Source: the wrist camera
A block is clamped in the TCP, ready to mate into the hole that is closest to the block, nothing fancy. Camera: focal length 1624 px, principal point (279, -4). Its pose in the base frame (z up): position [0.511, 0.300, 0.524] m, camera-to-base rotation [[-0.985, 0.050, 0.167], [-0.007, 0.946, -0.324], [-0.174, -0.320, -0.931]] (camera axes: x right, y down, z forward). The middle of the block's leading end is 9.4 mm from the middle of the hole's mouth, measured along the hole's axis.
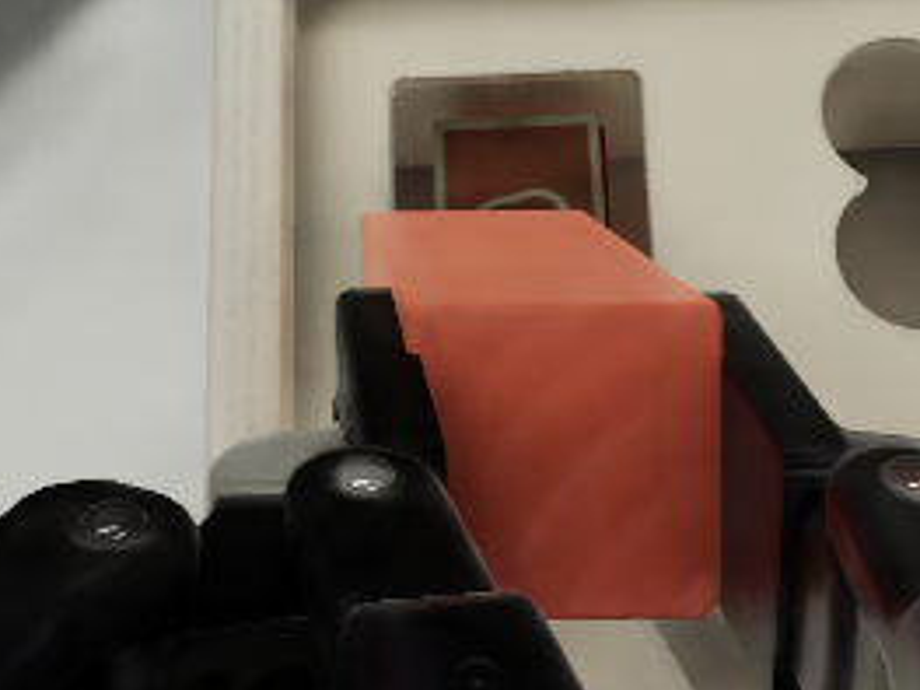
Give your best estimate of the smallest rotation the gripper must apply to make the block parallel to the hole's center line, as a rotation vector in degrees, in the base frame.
[19, 11, 0]

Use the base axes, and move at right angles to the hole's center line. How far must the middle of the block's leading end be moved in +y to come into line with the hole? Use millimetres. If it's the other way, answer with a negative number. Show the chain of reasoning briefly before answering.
Move right ≈ 6.0 mm, along [-1.00, -0.01, 0.00]
Move down in the image ≈ -17.8 mm, along [-0.01, 1.00, 0.00]
y: 6.0 × -0.01 + -17.8 × 1.0 = -17.9 mm
Final answer: -17.9

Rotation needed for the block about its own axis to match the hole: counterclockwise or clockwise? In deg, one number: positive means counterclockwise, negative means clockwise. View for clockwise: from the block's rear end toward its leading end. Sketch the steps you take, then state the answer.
Across its leading end, its midline runs from (361, 325) to (586, 320)
Matched to the hole, that would run from (361, 325) to (586, 320)
So it's rolled about 0°
Final answer: 0

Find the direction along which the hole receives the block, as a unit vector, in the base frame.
[0.00, 0.00, -1.00]

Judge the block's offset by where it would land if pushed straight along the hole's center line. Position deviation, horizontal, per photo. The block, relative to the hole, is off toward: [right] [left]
Left

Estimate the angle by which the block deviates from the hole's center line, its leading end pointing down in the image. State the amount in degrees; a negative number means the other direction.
-19

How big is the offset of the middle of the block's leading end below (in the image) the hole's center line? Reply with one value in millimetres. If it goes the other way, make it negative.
17.8

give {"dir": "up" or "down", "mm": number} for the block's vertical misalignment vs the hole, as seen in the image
{"dir": "down", "mm": 17.8}

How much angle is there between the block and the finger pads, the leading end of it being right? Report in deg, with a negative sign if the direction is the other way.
0

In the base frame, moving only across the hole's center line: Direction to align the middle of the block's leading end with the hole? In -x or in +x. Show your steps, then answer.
Move right ≈ 6.0 mm, along [-1.00, -0.01, 0.00]
Move down in the image ≈ -17.8 mm, along [-0.01, 1.00, 0.00]
x: 6.0 × -1.0 + -17.8 × -0.01 = -5.8 mm
Final answer: -x

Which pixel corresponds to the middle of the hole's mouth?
(518, 198)

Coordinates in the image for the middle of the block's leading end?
(474, 323)

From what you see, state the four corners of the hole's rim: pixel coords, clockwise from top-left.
(388, 79), (640, 68), (658, 326), (392, 331)

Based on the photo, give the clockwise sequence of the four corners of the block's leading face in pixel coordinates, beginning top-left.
(359, 211), (584, 206), (588, 434), (363, 439)

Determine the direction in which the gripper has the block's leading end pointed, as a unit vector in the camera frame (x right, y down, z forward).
[-0.02, -0.01, 1.00]

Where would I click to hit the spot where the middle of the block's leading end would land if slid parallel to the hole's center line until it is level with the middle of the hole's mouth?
(478, 332)

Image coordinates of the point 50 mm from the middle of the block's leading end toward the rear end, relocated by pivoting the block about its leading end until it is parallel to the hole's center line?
(442, 255)
